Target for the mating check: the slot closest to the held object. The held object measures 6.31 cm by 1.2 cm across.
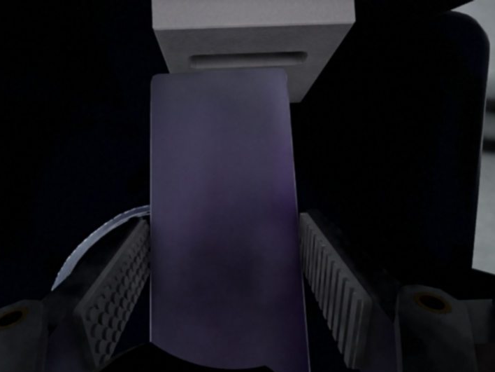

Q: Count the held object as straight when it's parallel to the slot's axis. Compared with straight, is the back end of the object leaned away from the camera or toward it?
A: Toward the camera
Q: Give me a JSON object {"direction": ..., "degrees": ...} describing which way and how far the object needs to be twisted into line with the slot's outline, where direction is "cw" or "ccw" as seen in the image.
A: {"direction": "cw", "degrees": 2}
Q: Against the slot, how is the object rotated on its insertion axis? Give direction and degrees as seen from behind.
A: Anticlockwise 2°
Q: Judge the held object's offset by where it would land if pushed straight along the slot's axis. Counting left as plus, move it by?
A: -14.7 mm
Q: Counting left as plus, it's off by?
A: 14.7 mm
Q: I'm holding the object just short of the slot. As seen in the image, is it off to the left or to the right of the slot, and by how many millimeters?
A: To the left, 14.7 mm
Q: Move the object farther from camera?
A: Yes
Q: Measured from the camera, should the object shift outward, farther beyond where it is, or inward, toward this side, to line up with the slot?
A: Outward
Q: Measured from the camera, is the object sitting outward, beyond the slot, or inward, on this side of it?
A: Inward
